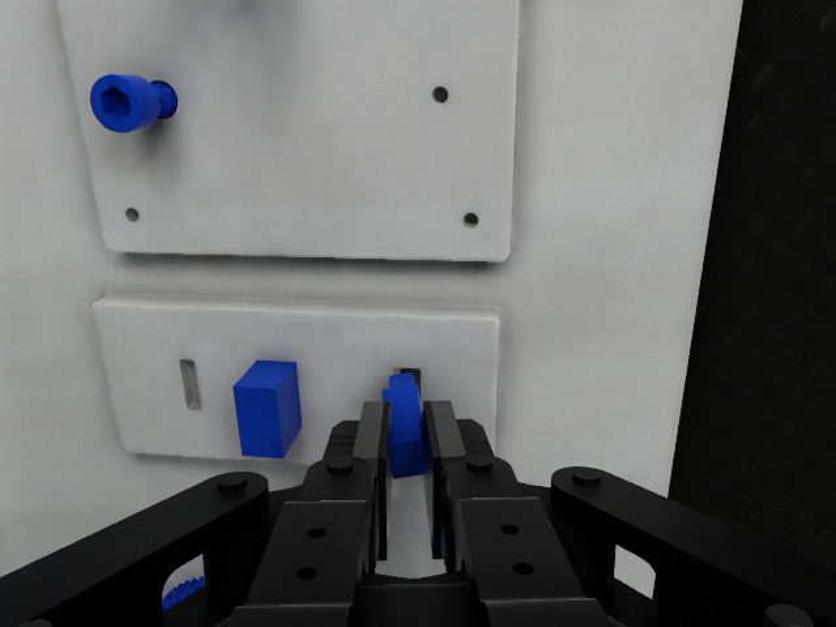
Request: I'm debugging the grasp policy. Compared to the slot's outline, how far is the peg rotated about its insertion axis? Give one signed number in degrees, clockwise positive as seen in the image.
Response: -9°
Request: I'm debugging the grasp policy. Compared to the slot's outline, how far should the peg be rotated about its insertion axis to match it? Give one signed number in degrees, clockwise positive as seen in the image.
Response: 9°
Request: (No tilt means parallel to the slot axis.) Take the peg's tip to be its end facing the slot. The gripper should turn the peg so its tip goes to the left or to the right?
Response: So the tip goes to the right.
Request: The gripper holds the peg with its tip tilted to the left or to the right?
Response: The tip is tilted to the left.
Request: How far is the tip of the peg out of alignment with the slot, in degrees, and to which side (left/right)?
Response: 9 degrees, left
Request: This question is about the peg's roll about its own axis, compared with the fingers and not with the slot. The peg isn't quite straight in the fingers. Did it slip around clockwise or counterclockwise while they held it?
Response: It slipped around counterclockwise, 10 degrees.
